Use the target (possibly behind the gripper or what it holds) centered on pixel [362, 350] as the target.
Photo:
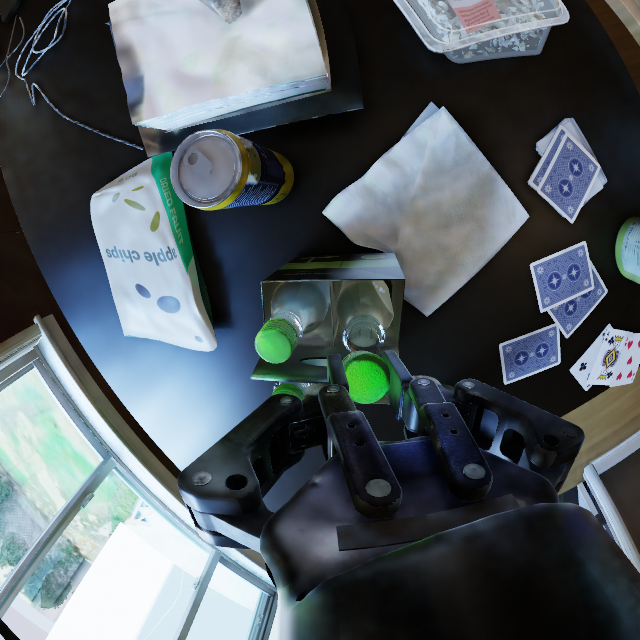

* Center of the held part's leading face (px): (360, 374)
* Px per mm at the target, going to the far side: 1.4
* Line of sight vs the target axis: 27 degrees
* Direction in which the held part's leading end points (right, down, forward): [-0.05, 0.03, 1.00]
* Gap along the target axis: 2.7 cm
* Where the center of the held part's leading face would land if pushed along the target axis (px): (362, 351)
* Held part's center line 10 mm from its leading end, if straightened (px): (360, 384)
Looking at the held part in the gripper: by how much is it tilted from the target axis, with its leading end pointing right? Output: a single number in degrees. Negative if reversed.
-11
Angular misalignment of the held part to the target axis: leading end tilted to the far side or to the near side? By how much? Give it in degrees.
24 degrees to the far side
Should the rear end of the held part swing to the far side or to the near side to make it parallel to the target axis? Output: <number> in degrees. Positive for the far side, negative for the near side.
24
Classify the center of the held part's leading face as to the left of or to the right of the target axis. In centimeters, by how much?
0.0 cm
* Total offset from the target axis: 0.1 cm
